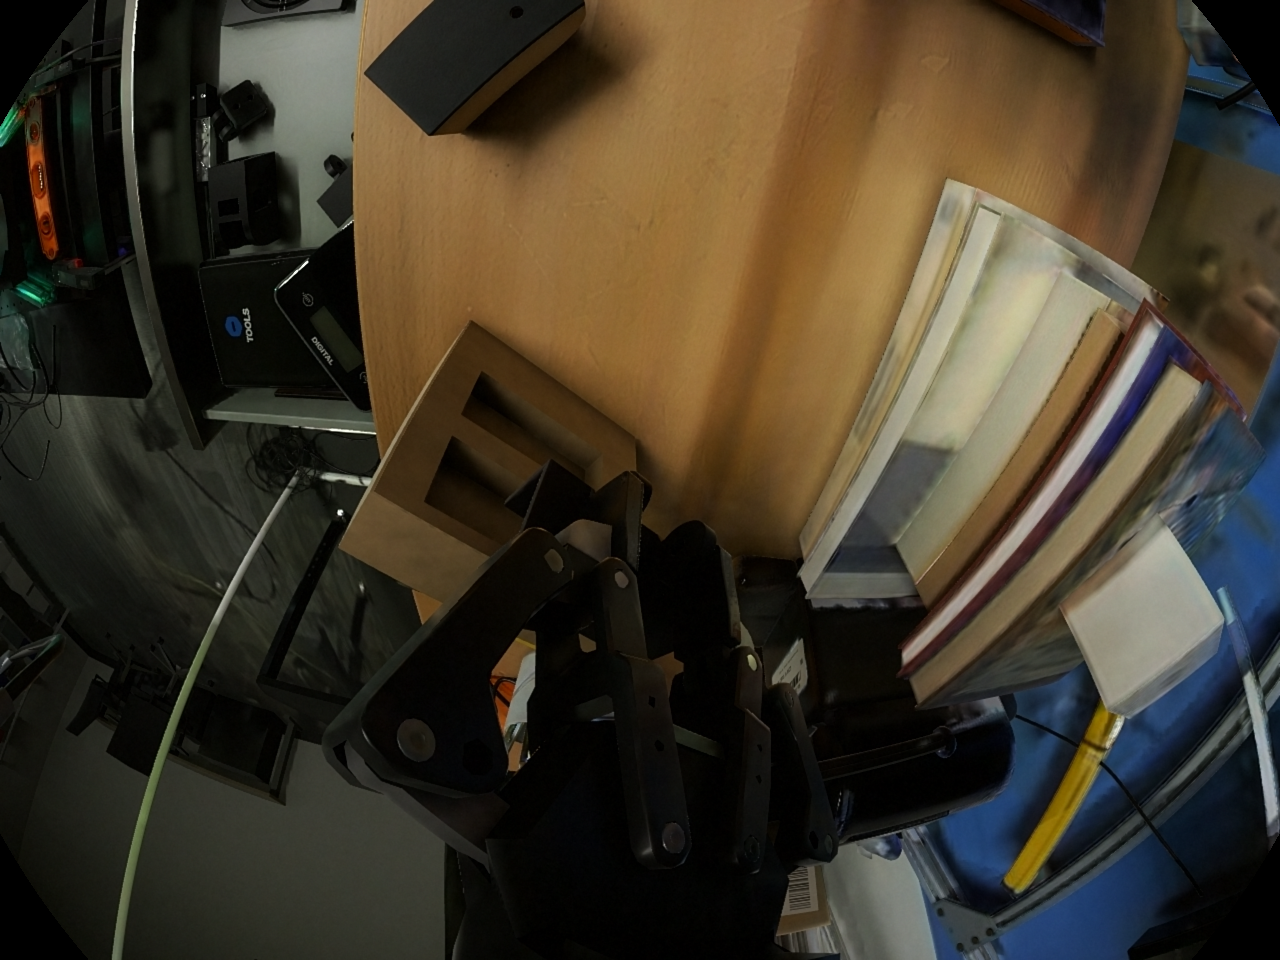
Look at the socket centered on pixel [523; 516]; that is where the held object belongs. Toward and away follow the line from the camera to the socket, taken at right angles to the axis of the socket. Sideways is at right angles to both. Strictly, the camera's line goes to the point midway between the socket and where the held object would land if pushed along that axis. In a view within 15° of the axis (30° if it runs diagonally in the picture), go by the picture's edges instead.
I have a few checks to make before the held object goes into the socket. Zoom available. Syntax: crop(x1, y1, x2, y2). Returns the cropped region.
crop(300, 340, 770, 810)
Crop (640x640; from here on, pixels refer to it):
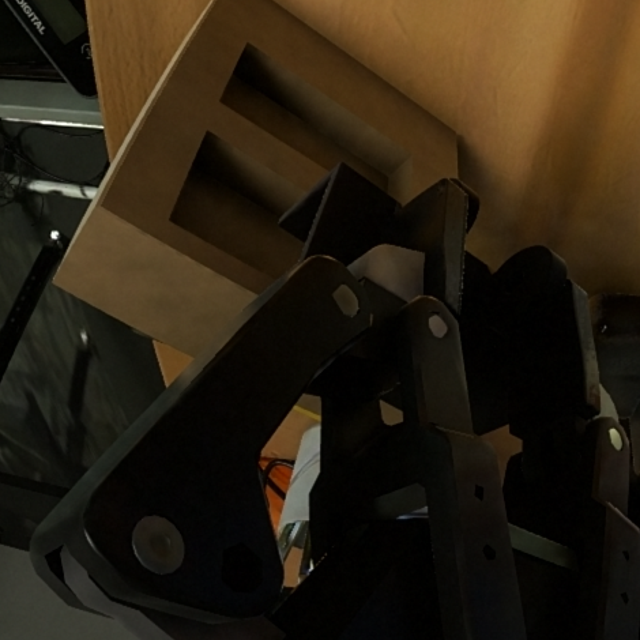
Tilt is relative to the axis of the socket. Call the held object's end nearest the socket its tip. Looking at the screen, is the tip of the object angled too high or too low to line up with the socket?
Too high
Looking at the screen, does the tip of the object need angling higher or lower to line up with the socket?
Lower
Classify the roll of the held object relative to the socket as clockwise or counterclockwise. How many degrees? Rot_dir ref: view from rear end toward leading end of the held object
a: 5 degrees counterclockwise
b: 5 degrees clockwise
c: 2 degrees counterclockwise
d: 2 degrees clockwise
b
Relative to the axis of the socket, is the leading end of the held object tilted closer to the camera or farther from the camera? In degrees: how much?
Farther, 7 degrees
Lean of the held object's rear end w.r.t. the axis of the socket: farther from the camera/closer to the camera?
Closer
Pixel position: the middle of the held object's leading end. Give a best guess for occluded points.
(372, 335)
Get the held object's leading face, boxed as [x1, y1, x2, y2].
[237, 216, 477, 445]
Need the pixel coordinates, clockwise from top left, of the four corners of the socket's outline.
(206, 129), (408, 254), (405, 349), (168, 220)
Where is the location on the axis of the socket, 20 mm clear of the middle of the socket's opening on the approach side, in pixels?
(343, 201)
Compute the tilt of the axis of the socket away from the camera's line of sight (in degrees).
50 degrees
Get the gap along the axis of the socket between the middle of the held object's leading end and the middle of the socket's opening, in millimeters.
4.5 mm
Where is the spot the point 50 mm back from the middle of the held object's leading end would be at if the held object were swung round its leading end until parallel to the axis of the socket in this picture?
(499, 240)
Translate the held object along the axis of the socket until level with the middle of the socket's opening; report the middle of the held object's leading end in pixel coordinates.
(363, 342)
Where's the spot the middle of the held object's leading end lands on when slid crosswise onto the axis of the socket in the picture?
(312, 231)
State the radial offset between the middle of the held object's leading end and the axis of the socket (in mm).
35.0 mm
